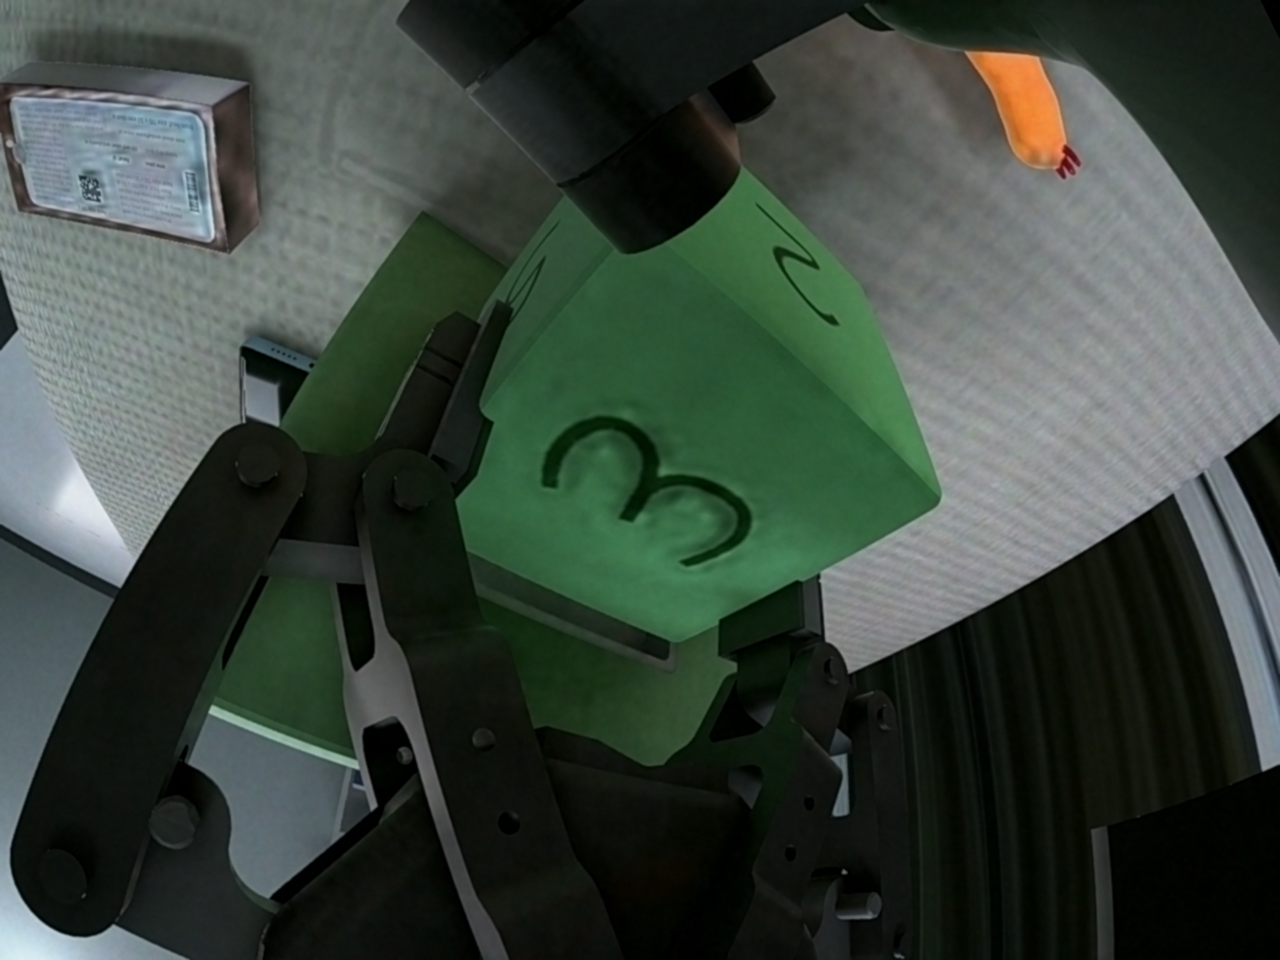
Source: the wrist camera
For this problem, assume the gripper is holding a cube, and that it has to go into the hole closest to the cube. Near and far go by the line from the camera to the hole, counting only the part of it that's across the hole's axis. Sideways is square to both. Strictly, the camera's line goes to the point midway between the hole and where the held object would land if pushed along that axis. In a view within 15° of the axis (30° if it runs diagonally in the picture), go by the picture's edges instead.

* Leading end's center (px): (571, 469)
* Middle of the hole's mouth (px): (577, 496)
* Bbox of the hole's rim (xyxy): [416, 336, 679, 663]
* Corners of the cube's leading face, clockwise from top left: (482, 309), (678, 437), (675, 646), (398, 522)
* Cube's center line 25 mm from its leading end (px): (640, 414)
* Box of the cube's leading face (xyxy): [398, 309, 678, 646]
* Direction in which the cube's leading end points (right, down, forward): [-0.66, 0.46, 0.60]

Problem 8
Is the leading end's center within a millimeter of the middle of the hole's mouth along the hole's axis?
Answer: No
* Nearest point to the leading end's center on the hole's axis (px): (605, 477)
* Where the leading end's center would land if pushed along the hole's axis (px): (543, 489)

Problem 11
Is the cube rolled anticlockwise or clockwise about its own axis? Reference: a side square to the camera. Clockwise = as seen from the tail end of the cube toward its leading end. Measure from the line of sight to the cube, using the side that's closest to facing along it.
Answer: Anticlockwise

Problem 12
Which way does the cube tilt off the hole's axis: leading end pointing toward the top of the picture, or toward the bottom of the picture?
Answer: Down

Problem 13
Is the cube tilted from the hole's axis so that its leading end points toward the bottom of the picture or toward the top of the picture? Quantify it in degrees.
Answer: 3° down

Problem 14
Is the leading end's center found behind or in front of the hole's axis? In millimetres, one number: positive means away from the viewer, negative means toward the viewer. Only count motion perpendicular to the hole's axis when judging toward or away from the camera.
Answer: -8.7

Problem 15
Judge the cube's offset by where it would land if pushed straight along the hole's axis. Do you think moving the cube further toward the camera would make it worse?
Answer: Yes

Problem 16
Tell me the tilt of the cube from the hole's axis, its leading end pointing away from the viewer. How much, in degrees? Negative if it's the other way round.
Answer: -1

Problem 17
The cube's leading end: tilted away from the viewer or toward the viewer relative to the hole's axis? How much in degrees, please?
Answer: 1° toward
